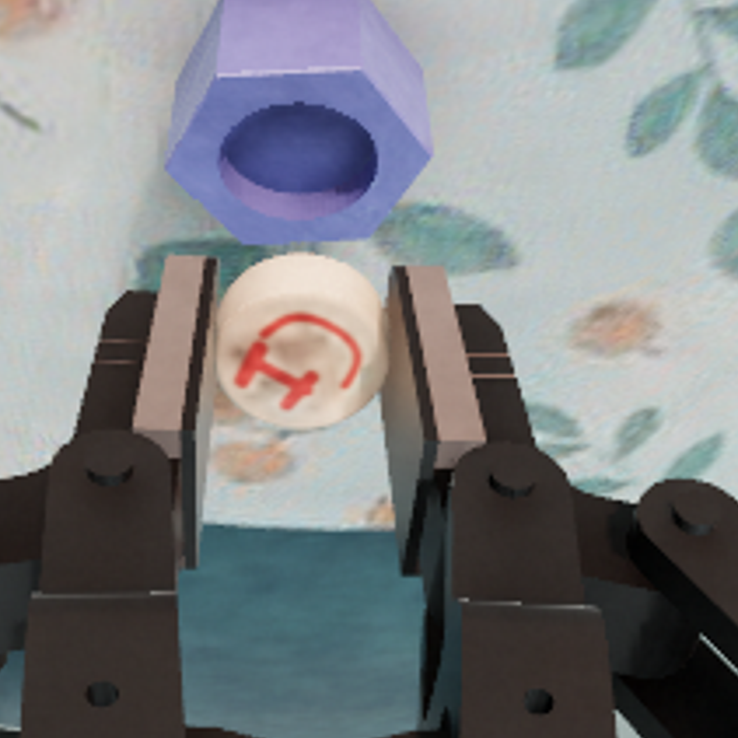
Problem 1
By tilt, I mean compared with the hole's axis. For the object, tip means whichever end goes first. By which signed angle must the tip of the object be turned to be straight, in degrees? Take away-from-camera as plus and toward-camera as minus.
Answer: -17.6°

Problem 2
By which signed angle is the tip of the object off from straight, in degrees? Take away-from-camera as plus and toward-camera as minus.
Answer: +17.6°

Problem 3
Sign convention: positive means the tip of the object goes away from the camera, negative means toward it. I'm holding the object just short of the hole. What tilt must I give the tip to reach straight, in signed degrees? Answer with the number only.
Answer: -17.6
